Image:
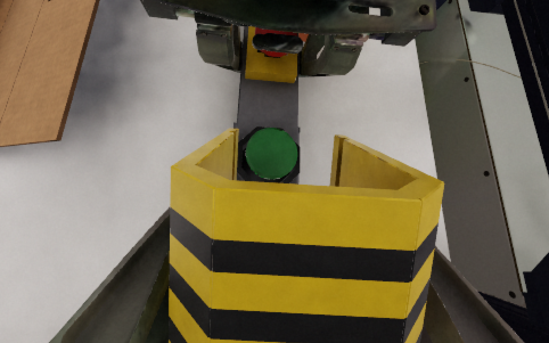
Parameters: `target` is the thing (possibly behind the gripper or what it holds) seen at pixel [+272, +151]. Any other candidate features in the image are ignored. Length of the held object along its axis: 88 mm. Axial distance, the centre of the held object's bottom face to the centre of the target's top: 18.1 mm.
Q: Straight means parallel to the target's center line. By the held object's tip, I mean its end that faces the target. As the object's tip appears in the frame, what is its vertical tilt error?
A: Tip tilted up
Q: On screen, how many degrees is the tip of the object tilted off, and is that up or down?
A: 23°, up
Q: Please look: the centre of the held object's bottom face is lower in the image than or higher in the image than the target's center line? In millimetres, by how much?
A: lower, 18 mm
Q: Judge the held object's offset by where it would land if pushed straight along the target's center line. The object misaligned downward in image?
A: Yes
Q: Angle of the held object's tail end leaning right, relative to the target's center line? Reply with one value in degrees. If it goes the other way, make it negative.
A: -6
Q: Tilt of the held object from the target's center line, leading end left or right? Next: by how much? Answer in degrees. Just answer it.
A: right, 6°
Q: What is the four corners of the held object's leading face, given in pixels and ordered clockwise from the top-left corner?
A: (229, 127), (344, 135), (334, 227), (225, 221)
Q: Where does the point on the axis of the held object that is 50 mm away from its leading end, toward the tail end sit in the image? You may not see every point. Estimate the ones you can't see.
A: (290, 225)
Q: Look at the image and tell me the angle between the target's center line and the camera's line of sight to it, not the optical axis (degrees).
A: 14°
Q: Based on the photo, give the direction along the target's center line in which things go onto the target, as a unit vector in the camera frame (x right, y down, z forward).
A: [-0.12, 0.27, 0.95]
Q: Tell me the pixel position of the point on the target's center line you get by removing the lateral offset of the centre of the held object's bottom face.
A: (276, 145)
